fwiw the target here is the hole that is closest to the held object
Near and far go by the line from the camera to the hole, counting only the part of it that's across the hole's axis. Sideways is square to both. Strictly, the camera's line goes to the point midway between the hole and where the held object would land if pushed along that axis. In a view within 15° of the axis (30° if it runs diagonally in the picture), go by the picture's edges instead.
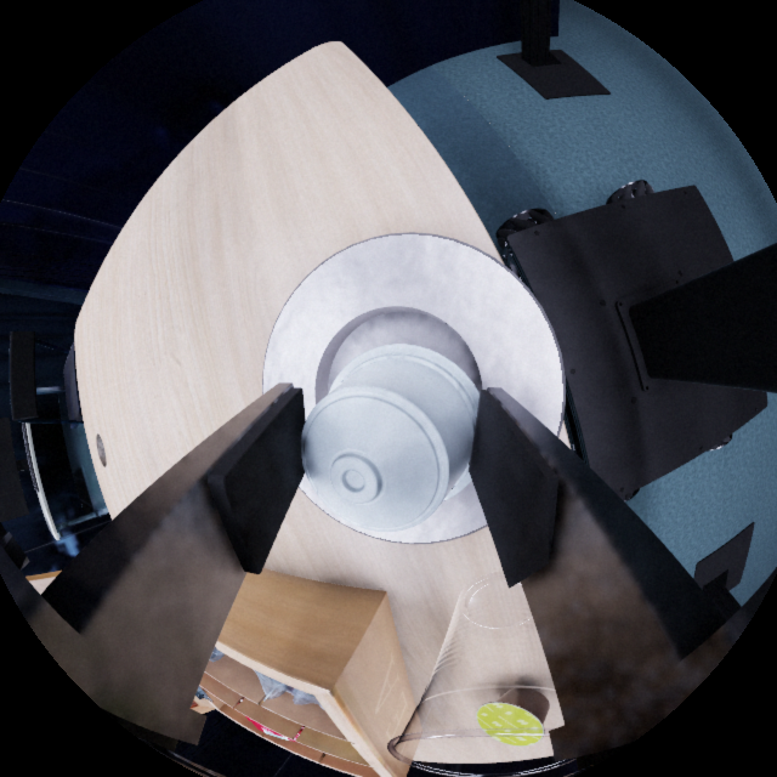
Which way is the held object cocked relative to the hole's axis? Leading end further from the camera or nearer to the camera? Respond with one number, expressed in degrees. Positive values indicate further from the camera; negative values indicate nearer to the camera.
-3.4
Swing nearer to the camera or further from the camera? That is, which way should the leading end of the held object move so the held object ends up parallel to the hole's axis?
Further
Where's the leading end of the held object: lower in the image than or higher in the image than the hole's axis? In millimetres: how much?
Lower, 12 mm
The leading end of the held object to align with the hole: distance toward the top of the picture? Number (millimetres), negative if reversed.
12
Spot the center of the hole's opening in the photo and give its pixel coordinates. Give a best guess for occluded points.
[391, 395]
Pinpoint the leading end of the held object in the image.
[401, 430]
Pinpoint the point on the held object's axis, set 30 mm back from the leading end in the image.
[364, 469]
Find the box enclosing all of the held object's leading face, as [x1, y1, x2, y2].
[327, 343, 488, 504]
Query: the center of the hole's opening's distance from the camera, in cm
9.9 cm
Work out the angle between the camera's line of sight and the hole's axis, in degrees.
18.5 degrees
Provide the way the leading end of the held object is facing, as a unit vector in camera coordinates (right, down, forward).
[0.32, -0.17, 0.93]
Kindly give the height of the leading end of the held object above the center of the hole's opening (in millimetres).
5 mm
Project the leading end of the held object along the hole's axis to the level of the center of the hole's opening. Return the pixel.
[405, 427]
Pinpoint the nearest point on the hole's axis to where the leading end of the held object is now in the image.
[387, 397]
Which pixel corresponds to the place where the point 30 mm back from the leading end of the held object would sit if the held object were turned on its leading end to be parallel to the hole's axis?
[365, 458]
